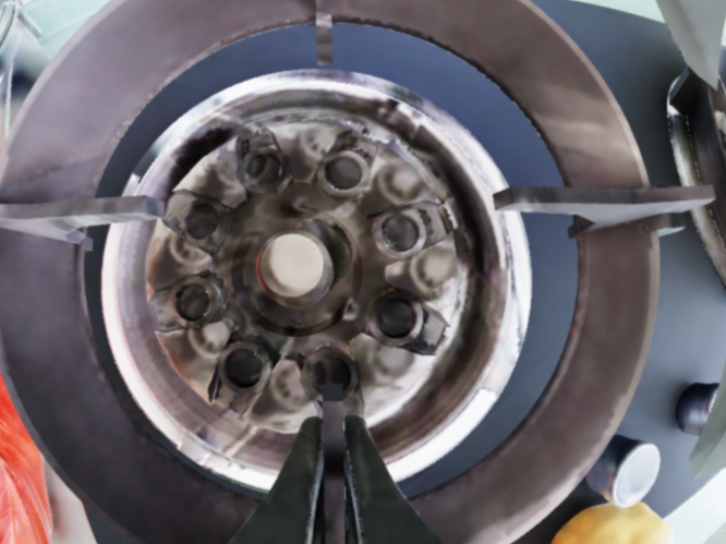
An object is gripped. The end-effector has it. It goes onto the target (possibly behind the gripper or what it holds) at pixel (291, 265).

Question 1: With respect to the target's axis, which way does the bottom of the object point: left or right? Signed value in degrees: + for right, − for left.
-1
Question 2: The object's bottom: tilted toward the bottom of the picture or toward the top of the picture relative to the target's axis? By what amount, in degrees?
0°
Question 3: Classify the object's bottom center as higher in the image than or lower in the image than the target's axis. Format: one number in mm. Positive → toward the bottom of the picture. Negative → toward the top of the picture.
-7.8
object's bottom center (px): (330,238)
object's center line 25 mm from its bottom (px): (329,220)
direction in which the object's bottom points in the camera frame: [0.02, 0.19, 0.98]
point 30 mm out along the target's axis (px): (279,251)
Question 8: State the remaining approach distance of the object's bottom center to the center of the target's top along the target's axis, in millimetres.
Unclear when looking along the axis: roughly 9 to 25 mm. A side view would settle it.
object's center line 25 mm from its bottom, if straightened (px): (328,221)
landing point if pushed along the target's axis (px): (330,246)
